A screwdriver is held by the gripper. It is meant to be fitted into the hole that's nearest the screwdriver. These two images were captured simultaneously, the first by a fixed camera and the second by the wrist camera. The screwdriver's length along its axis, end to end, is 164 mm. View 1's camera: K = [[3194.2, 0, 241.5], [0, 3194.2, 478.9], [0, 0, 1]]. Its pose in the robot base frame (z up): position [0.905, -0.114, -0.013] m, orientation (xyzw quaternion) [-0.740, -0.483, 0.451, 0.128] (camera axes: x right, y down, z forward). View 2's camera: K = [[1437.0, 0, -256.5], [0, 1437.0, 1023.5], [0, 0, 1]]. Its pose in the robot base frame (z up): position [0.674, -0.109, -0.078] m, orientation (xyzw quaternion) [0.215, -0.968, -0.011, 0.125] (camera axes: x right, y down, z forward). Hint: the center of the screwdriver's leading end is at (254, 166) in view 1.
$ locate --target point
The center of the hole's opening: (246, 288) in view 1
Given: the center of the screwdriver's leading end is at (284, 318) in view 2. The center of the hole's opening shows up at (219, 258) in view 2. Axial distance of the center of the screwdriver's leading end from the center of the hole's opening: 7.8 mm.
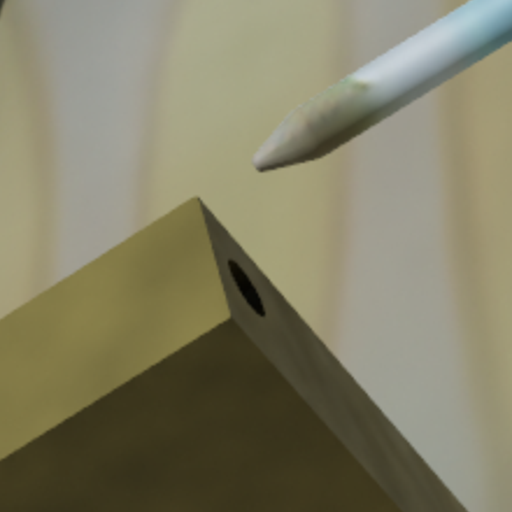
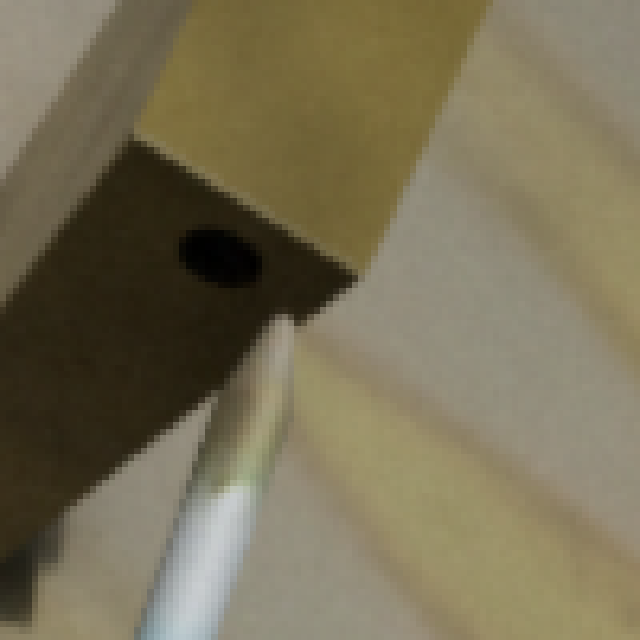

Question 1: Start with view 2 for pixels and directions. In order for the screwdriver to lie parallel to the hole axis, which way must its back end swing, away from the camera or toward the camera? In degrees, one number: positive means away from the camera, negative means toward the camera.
-9

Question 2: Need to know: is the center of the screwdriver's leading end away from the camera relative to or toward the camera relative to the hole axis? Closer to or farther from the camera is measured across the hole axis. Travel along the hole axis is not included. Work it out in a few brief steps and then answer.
View 2: leading end at (284, 318), hole at (219, 258)
View 1: leading end at (254, 166), hole at (246, 288)
Let g be the gap along the axis, d the offset away from view 2's camera, and s the offset to the right in view 2
s ≈ 6.3 mm
In view 2 it looks 1.9 mm out along the axis: 0.83 g + 0.55 d - 0.02 s = 1.9
In view 1 it looks -9.8 mm across the axis (down is positive): 0.6 d - 0.8 s = -9.8
Solving: g = 7.7 mm, d = -7.9 mm
So: Toward

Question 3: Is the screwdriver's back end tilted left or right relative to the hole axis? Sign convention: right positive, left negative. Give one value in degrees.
7

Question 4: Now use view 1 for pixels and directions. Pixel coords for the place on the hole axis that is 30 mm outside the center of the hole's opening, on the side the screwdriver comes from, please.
(499, 130)

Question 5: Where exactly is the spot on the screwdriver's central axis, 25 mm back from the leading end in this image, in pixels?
(467, 30)

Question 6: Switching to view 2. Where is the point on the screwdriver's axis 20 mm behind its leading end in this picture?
(196, 591)

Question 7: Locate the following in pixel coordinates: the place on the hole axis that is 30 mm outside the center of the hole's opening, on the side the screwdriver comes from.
(61, 602)

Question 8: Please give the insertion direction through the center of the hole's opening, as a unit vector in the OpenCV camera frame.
[0.42, -0.91, 0.03]

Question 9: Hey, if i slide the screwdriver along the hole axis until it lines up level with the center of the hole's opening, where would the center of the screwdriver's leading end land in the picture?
(327, 222)

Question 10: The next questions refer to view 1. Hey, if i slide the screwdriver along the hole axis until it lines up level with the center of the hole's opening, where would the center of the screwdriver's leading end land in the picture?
(190, 207)
